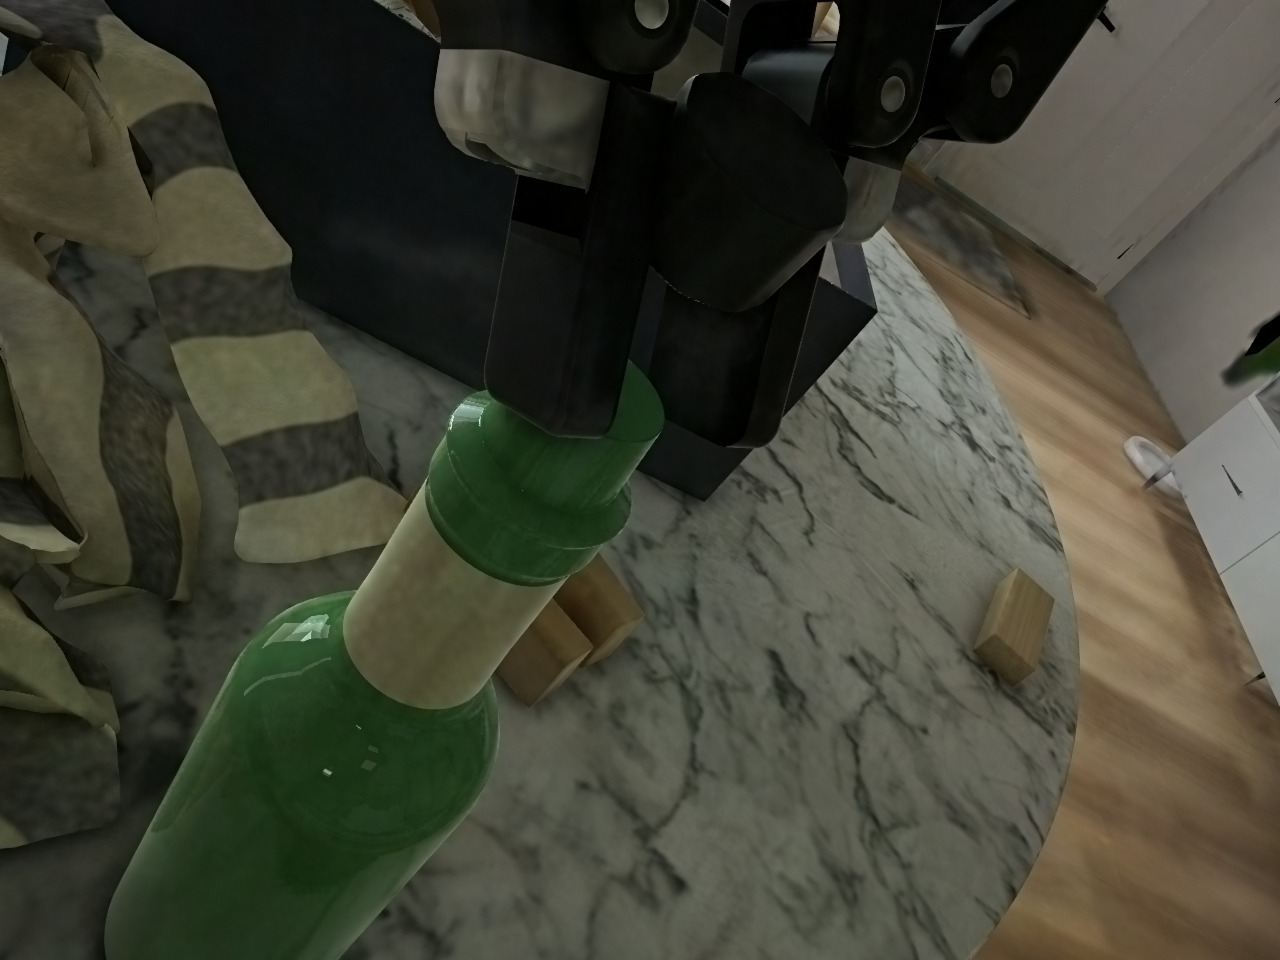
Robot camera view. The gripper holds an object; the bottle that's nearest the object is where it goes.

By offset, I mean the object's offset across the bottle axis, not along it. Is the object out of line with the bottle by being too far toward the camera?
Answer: No

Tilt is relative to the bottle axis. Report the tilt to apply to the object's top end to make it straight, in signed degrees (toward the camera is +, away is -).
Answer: -11°

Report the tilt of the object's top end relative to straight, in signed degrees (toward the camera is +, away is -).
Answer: +11°

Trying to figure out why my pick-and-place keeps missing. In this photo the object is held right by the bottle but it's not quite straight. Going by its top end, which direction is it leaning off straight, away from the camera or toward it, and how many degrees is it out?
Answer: Toward the camera, 11°

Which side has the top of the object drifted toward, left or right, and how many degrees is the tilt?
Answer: Right, 6°

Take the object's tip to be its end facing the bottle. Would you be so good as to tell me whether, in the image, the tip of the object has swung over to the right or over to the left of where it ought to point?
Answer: It has swung 6° over to the left.

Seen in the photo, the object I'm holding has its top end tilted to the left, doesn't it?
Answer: No
